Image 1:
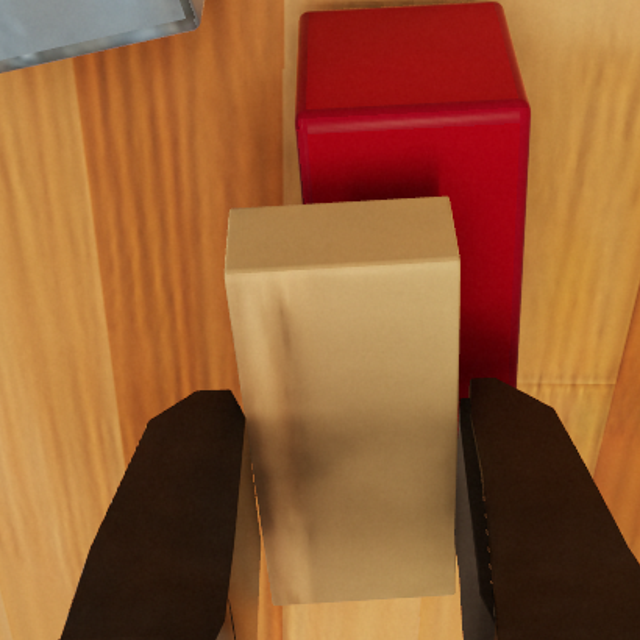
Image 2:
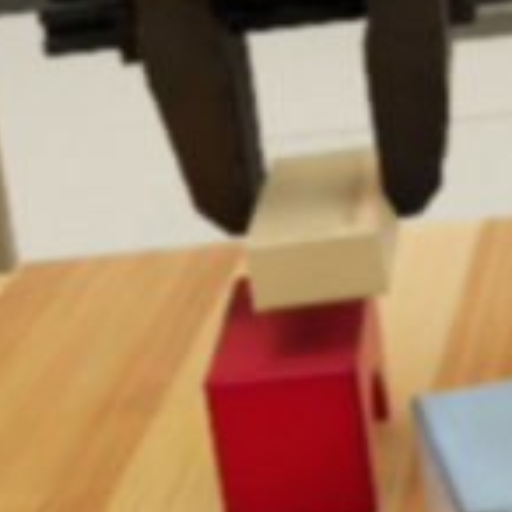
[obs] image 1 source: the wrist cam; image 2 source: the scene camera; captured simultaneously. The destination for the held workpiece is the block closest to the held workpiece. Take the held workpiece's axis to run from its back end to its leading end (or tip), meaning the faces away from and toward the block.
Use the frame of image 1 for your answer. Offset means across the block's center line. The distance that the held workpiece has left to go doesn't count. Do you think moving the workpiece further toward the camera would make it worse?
No
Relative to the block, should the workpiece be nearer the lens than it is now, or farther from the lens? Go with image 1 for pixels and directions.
Nearer
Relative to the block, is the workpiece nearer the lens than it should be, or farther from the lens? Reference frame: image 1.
Farther
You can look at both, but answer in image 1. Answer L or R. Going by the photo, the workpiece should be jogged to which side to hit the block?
R
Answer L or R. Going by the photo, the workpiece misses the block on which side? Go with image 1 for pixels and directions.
L
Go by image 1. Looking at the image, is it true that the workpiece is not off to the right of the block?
Yes
